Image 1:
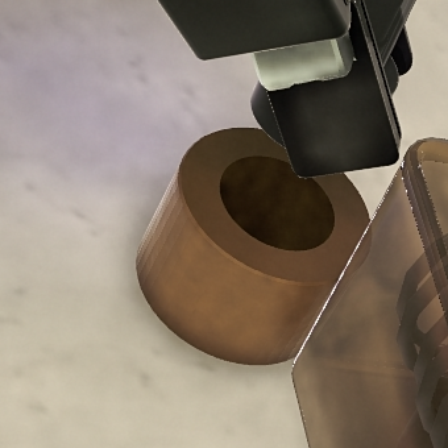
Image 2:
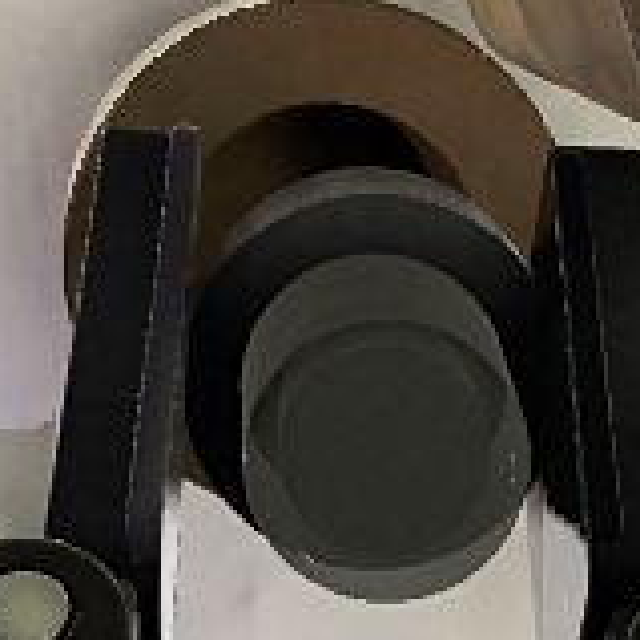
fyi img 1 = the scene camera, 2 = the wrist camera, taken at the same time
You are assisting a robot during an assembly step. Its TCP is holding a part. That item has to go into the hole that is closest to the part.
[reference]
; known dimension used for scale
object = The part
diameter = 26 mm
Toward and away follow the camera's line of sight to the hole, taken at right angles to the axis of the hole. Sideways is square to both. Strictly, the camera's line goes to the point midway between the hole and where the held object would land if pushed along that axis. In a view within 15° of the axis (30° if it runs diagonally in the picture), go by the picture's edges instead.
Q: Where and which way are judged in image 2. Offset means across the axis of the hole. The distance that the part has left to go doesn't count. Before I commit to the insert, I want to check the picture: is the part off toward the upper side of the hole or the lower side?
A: It's off toward the lower side in the picture.

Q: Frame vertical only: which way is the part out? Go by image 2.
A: Toward the bottom

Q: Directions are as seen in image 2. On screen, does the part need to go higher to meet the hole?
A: Yes

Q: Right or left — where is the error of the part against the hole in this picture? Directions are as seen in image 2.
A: Right

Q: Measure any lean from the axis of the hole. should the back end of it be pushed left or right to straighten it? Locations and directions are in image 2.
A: right

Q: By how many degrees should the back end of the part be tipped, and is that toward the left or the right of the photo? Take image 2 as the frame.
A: 5°, toward the right.

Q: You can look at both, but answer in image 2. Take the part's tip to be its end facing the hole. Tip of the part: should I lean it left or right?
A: Left.
